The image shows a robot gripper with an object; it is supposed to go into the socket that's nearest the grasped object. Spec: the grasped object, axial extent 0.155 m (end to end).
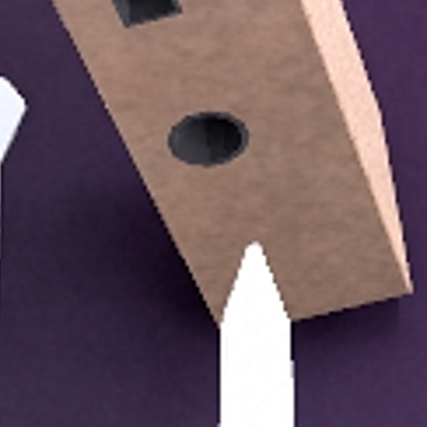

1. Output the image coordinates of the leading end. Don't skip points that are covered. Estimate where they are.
(253, 246)
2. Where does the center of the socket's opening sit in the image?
(208, 139)
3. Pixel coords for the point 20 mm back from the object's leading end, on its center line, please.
(255, 352)
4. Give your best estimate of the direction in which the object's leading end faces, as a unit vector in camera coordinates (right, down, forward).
[-0.02, -0.50, 0.87]
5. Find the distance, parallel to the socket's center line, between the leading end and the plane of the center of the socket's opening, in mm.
25 mm
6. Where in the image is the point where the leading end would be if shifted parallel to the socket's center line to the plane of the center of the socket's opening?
(239, 107)
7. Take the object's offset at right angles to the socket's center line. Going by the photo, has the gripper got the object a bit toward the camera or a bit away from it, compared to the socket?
A bit toward the camera, 6 mm.
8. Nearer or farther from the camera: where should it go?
farther
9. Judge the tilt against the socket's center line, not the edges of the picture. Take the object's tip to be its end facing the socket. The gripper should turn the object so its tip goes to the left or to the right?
So the tip goes to the left.
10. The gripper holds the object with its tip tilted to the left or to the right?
The tip is tilted to the right.
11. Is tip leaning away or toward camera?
away
